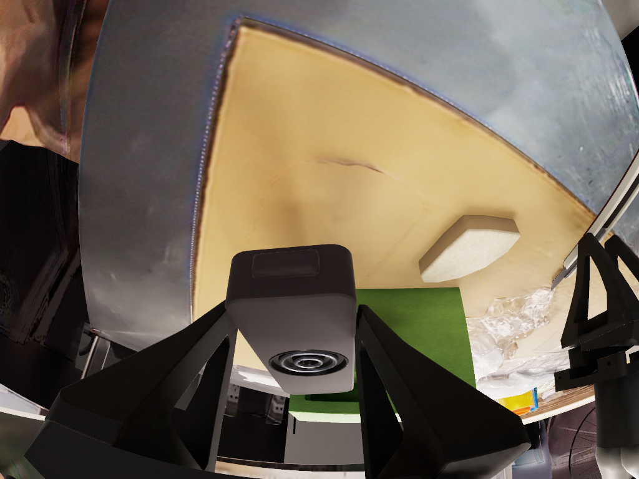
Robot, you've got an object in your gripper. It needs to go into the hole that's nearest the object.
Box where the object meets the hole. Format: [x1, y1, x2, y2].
[180, 220, 410, 450]
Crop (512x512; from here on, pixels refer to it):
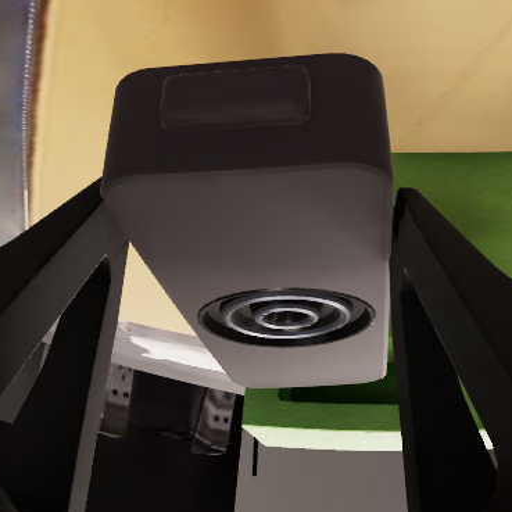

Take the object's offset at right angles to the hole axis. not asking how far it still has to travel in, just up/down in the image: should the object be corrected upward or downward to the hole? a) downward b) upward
a

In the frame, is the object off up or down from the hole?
up

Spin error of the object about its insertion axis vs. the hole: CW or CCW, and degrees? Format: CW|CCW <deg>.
CCW 6

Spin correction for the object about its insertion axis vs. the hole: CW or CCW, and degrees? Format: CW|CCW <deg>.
CW 6
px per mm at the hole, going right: 3.3

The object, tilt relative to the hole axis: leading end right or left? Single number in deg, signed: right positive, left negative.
1
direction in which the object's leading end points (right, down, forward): [0.09, 0.66, 0.74]

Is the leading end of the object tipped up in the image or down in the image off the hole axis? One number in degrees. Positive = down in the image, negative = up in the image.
1

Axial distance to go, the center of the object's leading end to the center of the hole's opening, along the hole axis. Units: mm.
Unclear when looking along the axis: about 0 to 7 mm. A look from the side would settle it.
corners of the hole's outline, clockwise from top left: (282, 333), (431, 336), (431, 404), (276, 400)
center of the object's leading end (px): (310, 356)
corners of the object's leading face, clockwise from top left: (248, 328), (370, 321), (375, 383), (248, 389)
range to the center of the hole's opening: 21.5 cm

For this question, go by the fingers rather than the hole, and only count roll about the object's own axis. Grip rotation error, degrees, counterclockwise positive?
+3°
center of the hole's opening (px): (355, 369)

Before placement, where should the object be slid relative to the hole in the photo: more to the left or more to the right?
It should be slid more to the right.
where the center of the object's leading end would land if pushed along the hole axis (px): (311, 359)
